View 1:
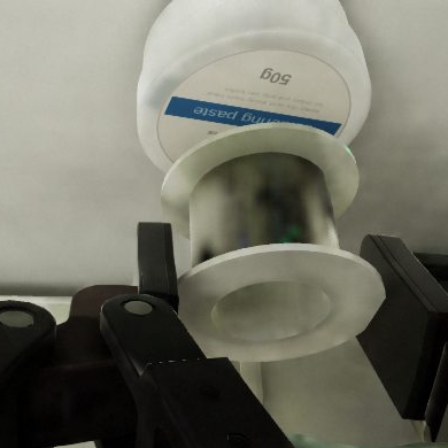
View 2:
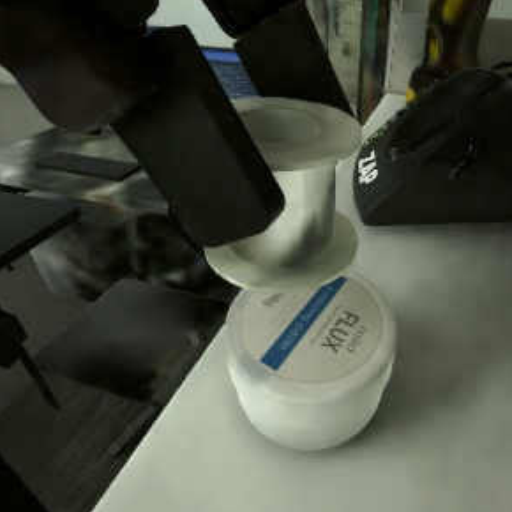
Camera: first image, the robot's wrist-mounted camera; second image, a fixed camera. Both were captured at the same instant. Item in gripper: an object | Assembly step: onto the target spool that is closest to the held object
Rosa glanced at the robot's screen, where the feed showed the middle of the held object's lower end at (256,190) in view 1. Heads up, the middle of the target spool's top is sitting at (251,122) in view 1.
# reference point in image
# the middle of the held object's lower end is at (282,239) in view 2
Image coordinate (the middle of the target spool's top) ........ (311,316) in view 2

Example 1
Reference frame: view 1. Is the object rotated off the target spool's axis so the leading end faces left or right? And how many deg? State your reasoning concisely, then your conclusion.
Leading end at (256,190)
30 mm back along its center line: (268,303)
If it were straight, that would be at (269,301)
The difference has a component of 1.0 px left
At about 5.03 px/mm, that's 1.0 / 5.03 = 0.2 mm
Its tail end leans asin(0.2 / 30) = 0° that way
=> 0°
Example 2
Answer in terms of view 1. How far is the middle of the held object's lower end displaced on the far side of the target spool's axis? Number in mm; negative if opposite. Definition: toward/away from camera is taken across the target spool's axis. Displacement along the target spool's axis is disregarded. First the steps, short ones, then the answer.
View 1: leading end at (256,190), target spool at (251,122)
View 2: leading end at (282,239), target spool at (311,316)
Let g be the gap along the axis, d the offset away from view 1's camera, and s the offset to the right in view 1
s ≈ -0.6 mm
In view 1 it looks 15.4 mm out along the axis: 0.69 g + 0.72 d = 15.4
In view 2 it looks -7.8 mm across the axis (right is positive): 0.99 d + 0.13 s = -7.8
Solving: g = 30.5 mm, d = -7.8 mm
=> -7.8
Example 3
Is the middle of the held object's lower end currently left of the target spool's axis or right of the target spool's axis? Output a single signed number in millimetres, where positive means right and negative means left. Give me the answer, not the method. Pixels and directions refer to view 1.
-0.6
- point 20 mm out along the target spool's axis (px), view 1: (258,179)
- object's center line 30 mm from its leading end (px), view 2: (277,136)
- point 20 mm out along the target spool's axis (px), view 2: (310,268)
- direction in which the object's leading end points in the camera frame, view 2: [-0.04, 0.83, 0.56]
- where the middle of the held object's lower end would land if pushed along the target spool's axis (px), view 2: (287,315)
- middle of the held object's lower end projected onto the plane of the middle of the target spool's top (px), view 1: (246,100)
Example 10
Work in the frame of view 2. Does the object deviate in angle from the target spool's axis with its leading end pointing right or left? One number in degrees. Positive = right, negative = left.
-1
